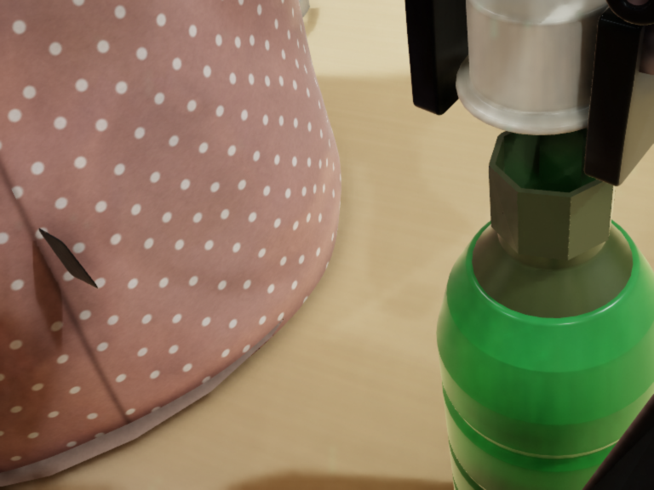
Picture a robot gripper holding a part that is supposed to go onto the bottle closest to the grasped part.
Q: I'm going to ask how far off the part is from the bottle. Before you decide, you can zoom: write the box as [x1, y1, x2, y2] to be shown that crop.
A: [334, 0, 654, 320]
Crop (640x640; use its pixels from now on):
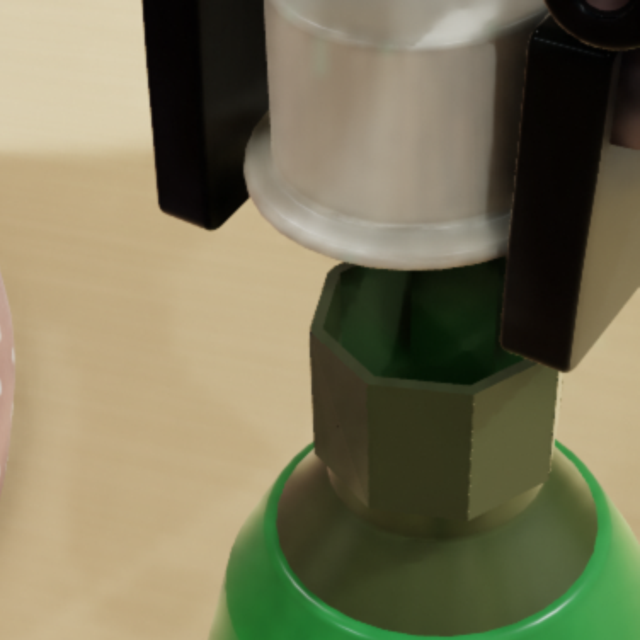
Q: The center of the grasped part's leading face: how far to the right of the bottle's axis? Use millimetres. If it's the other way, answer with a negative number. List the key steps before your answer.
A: Lower end at (421, 162), bottle at (441, 308)
Gap along the axis ≈ 22.2 mm
Pushed straight on, it lands at (418, 328)
Its miss has a component of 22.0 px to the left
Scale that way ≈ 9.19 px/mm
Offset = 22.0 / 9.19 = 2.4 mm
Answer: -2.4
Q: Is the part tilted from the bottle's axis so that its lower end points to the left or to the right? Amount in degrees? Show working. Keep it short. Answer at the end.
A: Lower end at (421, 162)
10 mm back along its center line: (422, 78)
If it were straight, that would be at (422, 77)
The difference has a component of 0.1 px to the left
At about 10.49 px/mm, that's 0.1 / 10.49 = 0.0 mm
Its top leans asin(0.0 / 10) = 0° that way
Answer: 0°
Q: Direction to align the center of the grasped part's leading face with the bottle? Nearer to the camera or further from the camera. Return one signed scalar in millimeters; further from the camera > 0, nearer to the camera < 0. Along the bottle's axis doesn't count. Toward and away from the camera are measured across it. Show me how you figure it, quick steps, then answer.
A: Lower end at (421, 162), bottle at (441, 308)
Gap along the axis ≈ 22.2 mm
Pushed straight on, it lands at (418, 328)
Its miss has a component of 19.7 px nearer to the camera
Scale that way ≈ 5.74 px/mm
Offset = 19.7 / 5.74 = 3.4 mm
Answer: +3.4
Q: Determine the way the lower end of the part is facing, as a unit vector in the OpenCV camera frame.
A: [0.17, 0.69, 0.70]
